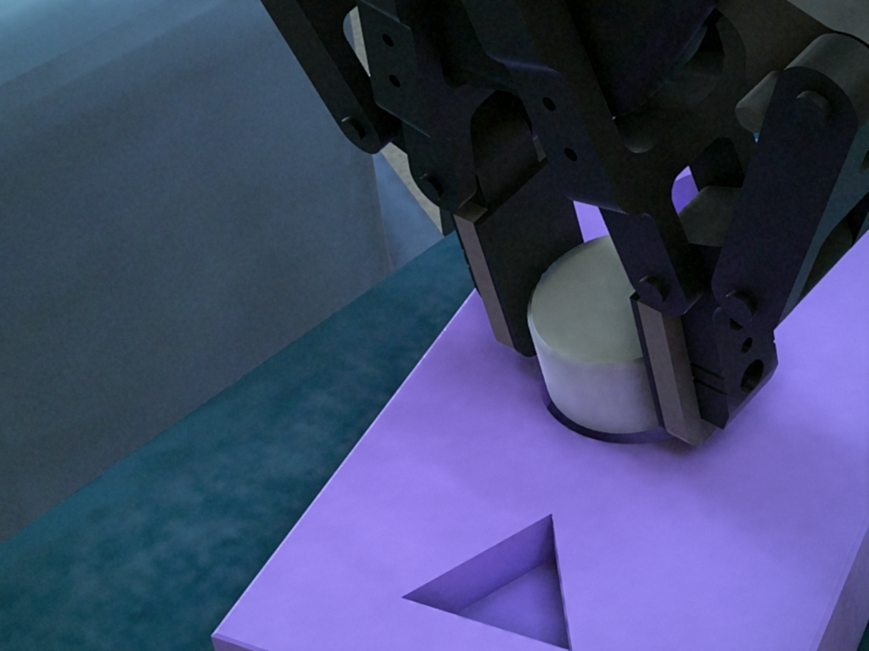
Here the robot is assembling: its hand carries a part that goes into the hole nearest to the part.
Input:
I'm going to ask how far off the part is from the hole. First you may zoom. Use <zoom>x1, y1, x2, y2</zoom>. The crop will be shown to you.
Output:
<zoom>430, 170, 760, 500</zoom>
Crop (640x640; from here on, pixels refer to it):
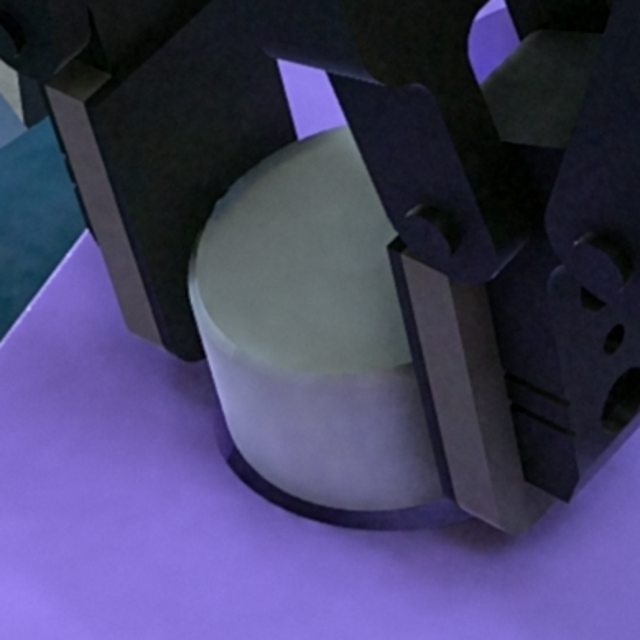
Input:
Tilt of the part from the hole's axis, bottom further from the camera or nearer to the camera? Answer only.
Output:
further
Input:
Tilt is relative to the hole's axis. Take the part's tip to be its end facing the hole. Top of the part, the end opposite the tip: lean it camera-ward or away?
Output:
Away
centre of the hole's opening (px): [396, 401]
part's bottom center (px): [393, 371]
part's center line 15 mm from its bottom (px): [368, 266]
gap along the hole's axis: 3.8 mm
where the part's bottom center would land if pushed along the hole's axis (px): [395, 401]
